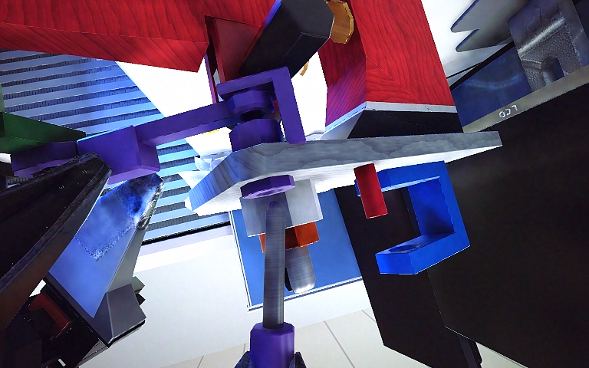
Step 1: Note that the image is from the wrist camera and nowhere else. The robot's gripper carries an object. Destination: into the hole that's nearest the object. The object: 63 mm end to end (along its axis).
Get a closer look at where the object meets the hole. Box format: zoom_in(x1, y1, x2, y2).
zoom_in(230, 170, 370, 310)
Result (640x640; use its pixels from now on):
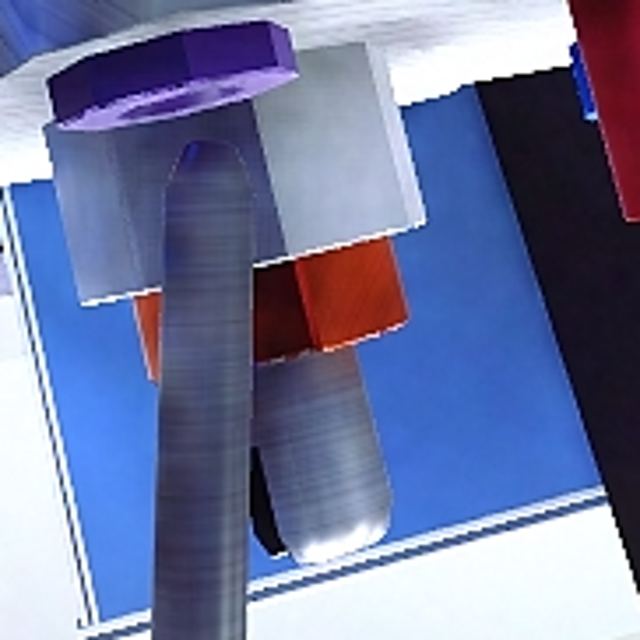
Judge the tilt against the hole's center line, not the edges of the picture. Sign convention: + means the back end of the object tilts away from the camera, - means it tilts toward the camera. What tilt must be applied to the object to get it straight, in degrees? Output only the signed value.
+3.5
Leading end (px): [210, 143]
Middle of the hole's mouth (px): [180, 102]
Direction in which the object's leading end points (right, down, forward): [0.01, -0.98, 0.20]
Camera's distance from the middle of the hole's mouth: 10.4 cm
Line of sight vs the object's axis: 82.2°
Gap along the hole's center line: 3.6 mm
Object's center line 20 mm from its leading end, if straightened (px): [269, 398]
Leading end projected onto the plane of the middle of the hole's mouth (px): [200, 98]
